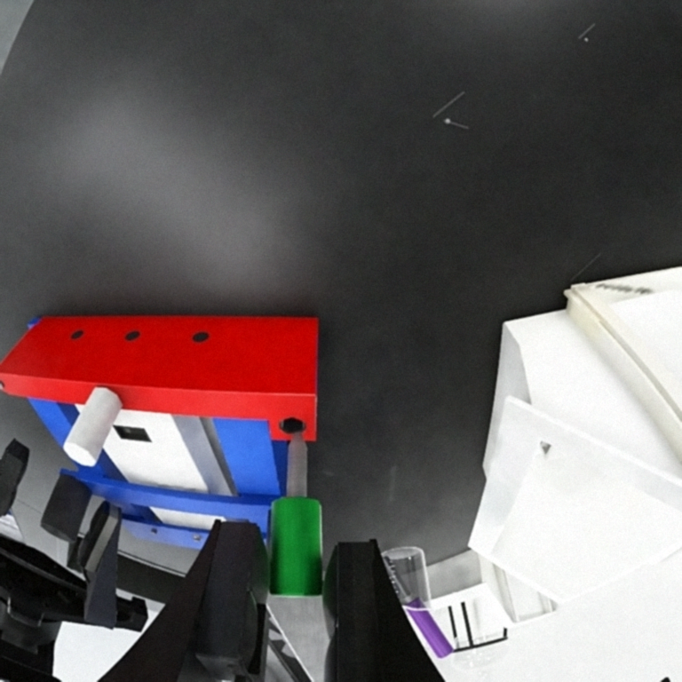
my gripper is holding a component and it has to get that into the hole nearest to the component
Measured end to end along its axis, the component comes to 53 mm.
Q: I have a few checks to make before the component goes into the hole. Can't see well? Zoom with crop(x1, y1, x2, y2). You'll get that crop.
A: crop(220, 390, 370, 540)
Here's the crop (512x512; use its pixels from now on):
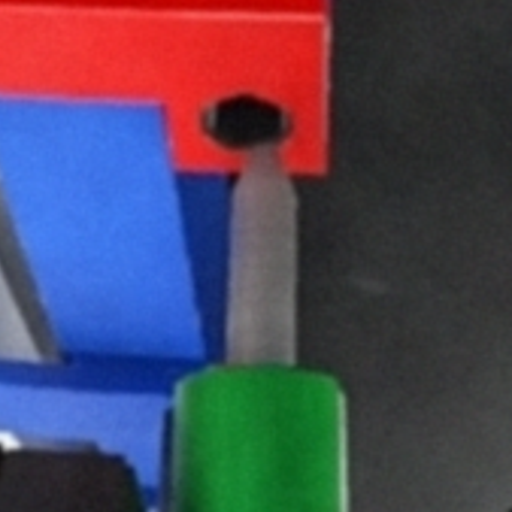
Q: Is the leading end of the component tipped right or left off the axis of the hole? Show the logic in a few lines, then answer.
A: Leading end at (265, 150)
30 mm back along its center line: (260, 448)
If it were straight, that would be at (251, 430)
The difference has a component of 10.1 px right
At about 11.87 px/mm, that's 10.1 / 11.87 = 0.9 mm
Its tail end leans asin(0.9 / 30) = 2° that way, so its leading end points left
So: left
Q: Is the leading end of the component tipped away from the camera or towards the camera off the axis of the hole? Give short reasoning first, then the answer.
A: If it were straight, the component would be seen about 53° from end-on
It's seen about 62° from end-on
Its tail end leans 62 - 53 = 9° away from the camera, so its leading end points towards the camera
So: towards
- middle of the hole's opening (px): (246, 126)
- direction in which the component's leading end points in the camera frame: [-0.04, -0.72, 0.69]
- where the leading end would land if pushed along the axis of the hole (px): (266, 126)
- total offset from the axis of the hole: 2.1 mm
